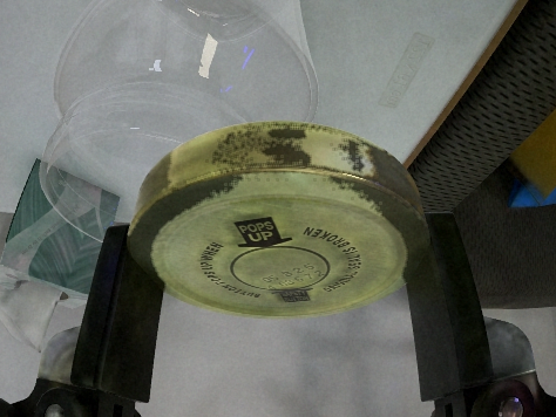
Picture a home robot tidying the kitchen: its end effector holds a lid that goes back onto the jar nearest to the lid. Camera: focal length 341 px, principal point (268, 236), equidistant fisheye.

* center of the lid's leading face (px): (278, 231)
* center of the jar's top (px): (150, 213)
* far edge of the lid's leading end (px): (254, 286)
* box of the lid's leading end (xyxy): [138, 119, 420, 288]
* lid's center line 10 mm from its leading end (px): (278, 270)
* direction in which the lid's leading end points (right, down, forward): [0.02, -0.85, 0.53]
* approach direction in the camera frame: [0.02, -0.90, 0.44]
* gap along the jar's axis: 4.6 mm
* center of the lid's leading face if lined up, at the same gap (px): (147, 230)
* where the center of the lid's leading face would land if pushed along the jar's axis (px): (278, 214)
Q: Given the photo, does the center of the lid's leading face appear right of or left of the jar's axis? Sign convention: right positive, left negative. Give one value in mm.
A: 31.3
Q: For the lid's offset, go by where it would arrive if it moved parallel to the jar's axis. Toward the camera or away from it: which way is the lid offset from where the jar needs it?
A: Toward
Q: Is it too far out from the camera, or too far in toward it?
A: Too far in toward the camera, 6.9 mm.
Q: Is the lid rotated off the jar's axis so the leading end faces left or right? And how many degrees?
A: 1.0° right
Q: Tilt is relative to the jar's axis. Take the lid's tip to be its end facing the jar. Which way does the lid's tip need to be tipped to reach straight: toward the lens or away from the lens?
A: Toward the lens, by 6.2°.
